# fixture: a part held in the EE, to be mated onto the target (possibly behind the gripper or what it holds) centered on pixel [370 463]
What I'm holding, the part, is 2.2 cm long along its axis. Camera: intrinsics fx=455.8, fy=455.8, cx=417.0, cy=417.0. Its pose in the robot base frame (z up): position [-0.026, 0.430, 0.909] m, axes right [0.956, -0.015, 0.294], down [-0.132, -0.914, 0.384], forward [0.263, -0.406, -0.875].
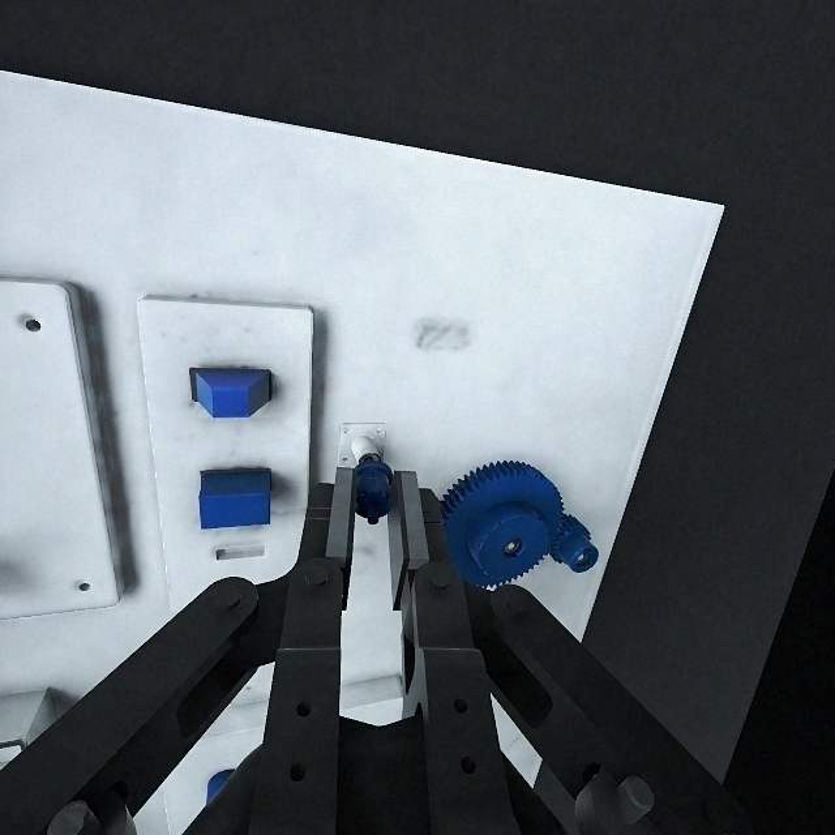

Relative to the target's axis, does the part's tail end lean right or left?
left

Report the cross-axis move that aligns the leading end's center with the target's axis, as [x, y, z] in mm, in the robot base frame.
[0.0, 3.4, 0.0]

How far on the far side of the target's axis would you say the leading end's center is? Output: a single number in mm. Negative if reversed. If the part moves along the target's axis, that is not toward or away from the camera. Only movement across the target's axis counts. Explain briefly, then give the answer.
Leading end at [372, 475], target at [370, 463]
Gap along the axis ≈ 2.1 mm
Pushed straight on, it lands at [370, 472]
Its miss has a component of 7.9 px to the far side
Scale that way ≈ 2.41 px/mm
Offset = 7.9 / 2.41 = 3.3 mm
So: 3.3

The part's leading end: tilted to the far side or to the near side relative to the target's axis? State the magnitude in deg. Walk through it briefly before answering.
Leading end at [372, 475]
20 mm back along its center line: [373, 517]
If it were straight, that would be at [385, 506]
The difference has a component of 5.7 px to the far side
At about 2.57 px/mm, that's 5.7 / 2.57 = 2.2 mm
Its tail end leans asin(2.2 / 20) = 6° that way, so its leading end points to the near side
So: near side, 6°

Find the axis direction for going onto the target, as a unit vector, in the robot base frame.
[0.00, 0.00, -1.00]

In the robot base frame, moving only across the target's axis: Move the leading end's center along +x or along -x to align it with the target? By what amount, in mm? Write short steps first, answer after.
Move right ≈ 1.0 mm, along [0.96, 0.28, 0.00]
Move to the far side ≈ -3.3 mm, along [0.28, -0.96, 0.00]
x: 1.0 × 0.96 + -3.3 × 0.28 = 0.0 mm
So: 0.0 mm
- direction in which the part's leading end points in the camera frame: [-0.10, -0.56, 0.83]
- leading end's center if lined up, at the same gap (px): [371, 466]
